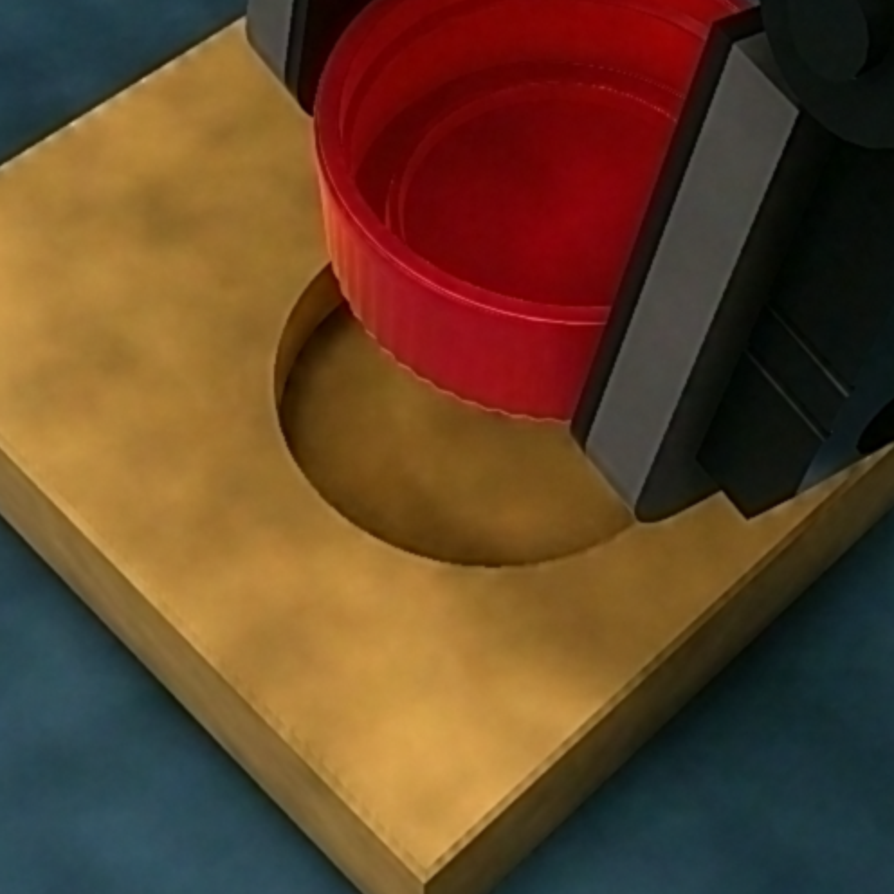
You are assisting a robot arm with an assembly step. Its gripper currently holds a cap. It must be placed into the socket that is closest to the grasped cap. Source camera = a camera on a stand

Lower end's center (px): [562, 233]
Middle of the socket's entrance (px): [492, 375]
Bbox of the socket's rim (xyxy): [274, 205, 704, 566]
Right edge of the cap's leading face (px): [794, 253]
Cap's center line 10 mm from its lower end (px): [572, 138]
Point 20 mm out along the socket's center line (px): [502, 228]
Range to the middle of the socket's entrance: 16.5 cm
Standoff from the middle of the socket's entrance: 30 mm
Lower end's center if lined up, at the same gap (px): [508, 141]
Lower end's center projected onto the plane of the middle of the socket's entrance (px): [537, 459]
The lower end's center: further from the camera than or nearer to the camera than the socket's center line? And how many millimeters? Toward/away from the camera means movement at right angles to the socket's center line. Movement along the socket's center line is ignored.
Nearer, 8 mm
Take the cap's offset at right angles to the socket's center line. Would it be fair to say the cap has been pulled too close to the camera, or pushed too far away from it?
pulled
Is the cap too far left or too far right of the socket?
right
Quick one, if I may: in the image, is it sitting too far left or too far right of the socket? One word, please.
right
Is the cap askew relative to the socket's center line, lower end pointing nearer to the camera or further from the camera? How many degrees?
Nearer, 1 deg
